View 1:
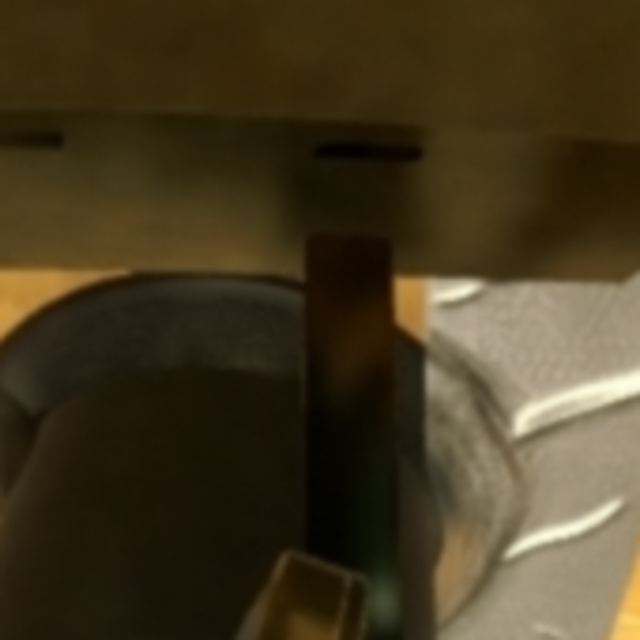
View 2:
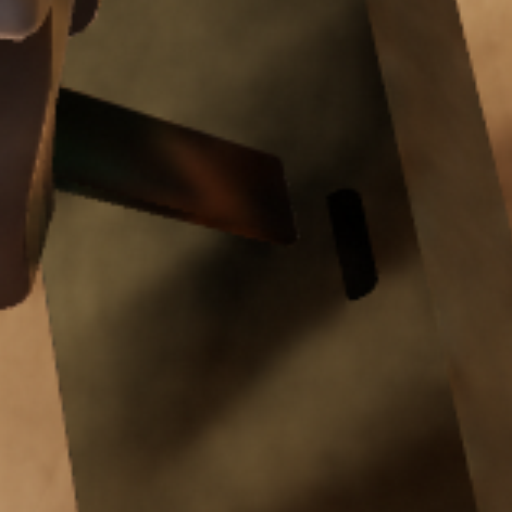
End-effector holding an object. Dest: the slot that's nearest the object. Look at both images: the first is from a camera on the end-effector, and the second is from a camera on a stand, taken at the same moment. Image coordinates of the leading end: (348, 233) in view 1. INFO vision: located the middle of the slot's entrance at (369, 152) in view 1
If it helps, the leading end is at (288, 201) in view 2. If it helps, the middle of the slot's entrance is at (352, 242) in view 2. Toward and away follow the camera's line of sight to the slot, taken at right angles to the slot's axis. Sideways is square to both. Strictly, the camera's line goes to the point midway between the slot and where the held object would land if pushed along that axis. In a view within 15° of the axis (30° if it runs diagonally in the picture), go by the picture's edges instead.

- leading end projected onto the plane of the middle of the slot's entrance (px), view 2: (340, 222)
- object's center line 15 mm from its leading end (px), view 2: (158, 164)
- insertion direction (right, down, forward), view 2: [0.65, 0.11, 0.75]
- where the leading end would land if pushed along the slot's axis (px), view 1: (344, 154)
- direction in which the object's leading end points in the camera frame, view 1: [-0.03, -0.99, 0.13]
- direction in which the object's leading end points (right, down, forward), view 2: [0.72, 0.07, 0.69]

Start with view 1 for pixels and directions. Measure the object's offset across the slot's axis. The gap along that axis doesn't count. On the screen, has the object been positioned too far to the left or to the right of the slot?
It has been positioned too far to the left.

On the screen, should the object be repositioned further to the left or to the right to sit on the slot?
It should be repositioned further to the right.
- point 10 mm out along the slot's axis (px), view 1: (375, 254)
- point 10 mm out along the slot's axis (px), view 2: (284, 215)

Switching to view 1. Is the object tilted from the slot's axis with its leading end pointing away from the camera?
no

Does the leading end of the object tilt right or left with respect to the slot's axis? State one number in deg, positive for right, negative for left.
+1

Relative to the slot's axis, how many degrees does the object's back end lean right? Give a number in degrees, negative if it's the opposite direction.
-1
